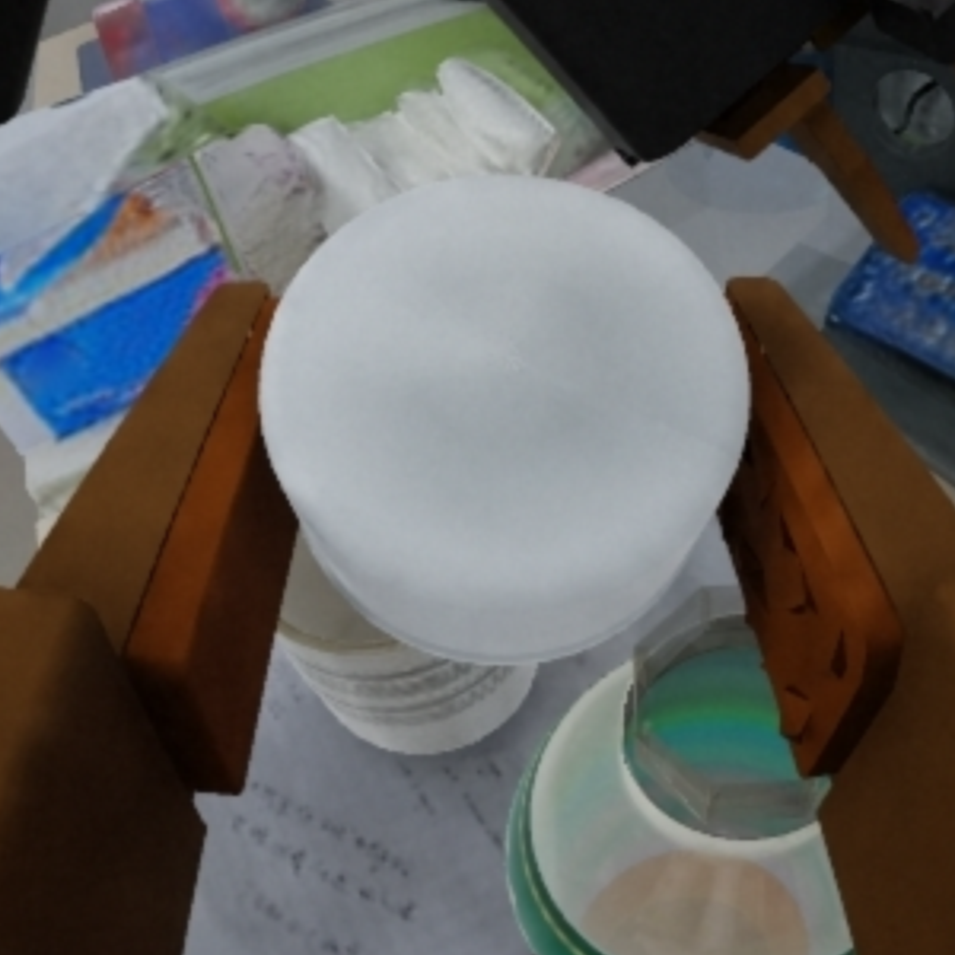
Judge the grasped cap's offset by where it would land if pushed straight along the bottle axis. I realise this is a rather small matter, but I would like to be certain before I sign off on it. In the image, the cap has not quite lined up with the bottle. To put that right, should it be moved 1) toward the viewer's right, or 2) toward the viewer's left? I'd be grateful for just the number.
1

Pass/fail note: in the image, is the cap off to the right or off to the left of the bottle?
Off to the left

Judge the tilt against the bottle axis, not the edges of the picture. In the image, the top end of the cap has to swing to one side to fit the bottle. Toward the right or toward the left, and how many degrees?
Toward the left, 10°

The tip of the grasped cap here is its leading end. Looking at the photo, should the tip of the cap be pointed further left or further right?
It should be pointed further right.

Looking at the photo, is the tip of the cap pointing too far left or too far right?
It's pointing too far left.

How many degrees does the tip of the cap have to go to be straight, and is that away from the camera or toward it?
20°, toward the camera

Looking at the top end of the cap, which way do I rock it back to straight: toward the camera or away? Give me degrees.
Away from the camera, 20°

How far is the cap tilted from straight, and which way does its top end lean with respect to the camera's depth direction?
20 degrees, top end toward the camera

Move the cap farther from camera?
No

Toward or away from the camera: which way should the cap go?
Toward the camera

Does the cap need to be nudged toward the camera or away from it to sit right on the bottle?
Toward it
